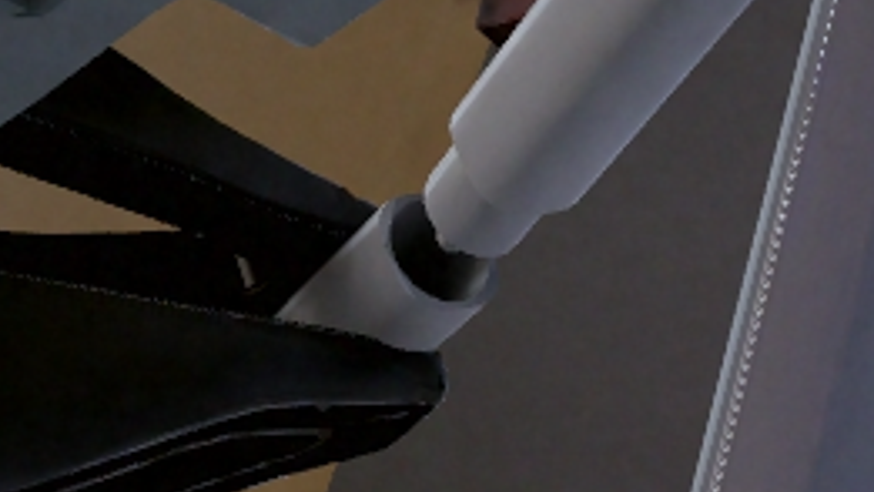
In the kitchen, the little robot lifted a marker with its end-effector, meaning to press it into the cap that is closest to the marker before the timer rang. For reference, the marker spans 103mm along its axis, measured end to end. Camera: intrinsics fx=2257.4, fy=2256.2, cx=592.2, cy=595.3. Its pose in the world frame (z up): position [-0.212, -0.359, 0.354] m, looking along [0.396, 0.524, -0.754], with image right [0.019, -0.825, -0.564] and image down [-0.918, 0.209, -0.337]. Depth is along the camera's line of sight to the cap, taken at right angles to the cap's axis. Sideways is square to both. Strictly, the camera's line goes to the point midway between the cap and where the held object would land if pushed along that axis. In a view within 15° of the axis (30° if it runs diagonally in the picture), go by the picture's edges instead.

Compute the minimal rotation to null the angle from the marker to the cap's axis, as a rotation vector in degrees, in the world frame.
[5, 0, -2]
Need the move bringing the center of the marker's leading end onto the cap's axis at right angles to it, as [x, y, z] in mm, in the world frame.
[-0.3, 0.1, 0.2]
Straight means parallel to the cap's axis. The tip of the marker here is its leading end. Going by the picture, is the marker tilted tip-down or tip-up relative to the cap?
tip-down
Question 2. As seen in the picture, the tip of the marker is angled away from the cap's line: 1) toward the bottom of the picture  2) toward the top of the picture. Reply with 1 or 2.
1
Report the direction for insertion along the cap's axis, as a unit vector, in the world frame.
[-0.03, 0.93, -0.38]
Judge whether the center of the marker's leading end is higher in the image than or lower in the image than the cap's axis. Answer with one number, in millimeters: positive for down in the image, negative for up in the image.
0.0
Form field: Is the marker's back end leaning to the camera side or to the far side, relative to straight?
The back end leans 2° to the camera side.
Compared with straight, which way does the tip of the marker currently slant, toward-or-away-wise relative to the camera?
Away from the camera
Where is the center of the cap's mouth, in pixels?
x=439, y=250
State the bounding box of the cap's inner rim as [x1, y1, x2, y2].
[390, 199, 488, 302]
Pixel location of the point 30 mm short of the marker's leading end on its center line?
x=591, y=64
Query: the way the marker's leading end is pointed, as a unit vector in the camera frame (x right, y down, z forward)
[-0.47, 0.40, 0.79]
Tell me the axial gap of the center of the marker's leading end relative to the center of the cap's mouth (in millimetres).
0.8 mm
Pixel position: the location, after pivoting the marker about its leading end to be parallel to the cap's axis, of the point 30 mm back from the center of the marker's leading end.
x=619, y=83
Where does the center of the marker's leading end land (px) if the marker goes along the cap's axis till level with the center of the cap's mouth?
x=441, y=248
